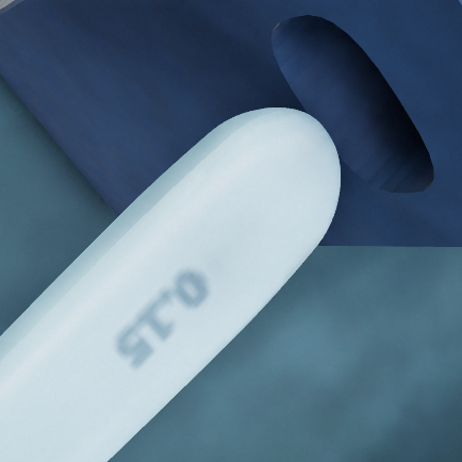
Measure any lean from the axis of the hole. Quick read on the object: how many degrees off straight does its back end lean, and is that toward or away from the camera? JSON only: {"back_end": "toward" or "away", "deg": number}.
{"back_end": "away", "deg": 7}
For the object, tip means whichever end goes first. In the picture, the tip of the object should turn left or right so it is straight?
left
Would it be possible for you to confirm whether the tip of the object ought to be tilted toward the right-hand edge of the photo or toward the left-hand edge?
It ought to be tilted toward the left-hand edge.
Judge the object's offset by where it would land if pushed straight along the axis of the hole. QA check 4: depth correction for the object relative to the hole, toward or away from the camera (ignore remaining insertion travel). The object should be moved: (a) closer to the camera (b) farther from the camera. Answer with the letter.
a
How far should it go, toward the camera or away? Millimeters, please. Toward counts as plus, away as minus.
+3.3 mm
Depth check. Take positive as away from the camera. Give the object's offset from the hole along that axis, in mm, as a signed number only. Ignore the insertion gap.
+3.3
